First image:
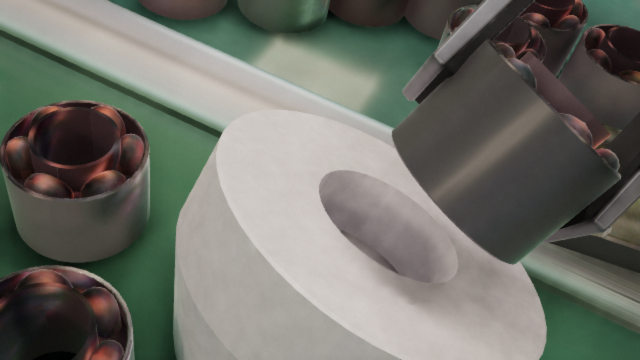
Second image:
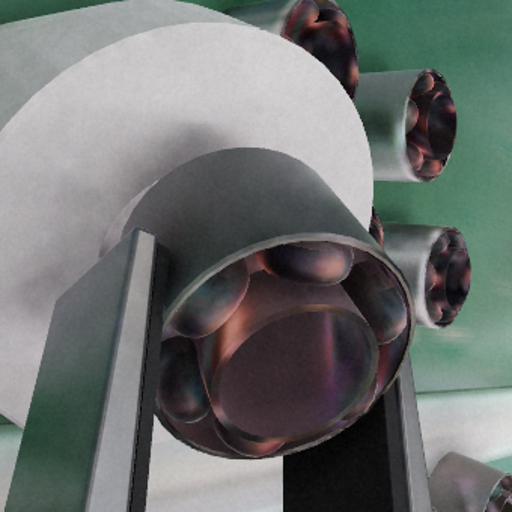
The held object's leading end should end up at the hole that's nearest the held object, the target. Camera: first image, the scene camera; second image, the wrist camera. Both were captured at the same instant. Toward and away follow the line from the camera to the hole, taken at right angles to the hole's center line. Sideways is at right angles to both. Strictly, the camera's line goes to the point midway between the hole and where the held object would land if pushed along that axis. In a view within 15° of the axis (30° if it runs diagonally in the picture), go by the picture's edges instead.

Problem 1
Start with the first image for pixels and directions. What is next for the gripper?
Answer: Swing the held object's rear end 10.9° to the left and 9.3° nearer to the camera, pivoting on its leading end. Shift the held object 0.90 cm to the left and 1.06 cm further from the camera. Then slide it straight in.
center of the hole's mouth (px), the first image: (389, 222)
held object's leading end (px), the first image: (453, 195)
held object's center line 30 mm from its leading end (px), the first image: (546, 112)
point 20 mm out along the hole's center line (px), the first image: (429, 169)
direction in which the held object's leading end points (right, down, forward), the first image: [-0.68, 0.66, 0.32]
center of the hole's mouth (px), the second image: (191, 261)
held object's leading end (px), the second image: (232, 253)
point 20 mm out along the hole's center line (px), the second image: (234, 304)
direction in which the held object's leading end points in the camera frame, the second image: [-0.28, -0.50, 0.82]
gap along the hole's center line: 2.22 cm
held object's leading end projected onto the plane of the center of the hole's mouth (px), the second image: (182, 208)
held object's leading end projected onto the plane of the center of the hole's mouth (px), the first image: (405, 256)
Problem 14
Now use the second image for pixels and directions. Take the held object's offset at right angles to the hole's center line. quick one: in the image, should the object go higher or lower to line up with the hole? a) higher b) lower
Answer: b
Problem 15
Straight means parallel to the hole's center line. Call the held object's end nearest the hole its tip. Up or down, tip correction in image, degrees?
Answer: Down 12.2°
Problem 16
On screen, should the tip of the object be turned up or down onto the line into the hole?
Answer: down
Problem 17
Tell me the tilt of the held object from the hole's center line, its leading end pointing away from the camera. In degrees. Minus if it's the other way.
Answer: +7.5
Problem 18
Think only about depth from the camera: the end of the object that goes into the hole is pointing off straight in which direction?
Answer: Away from the camera
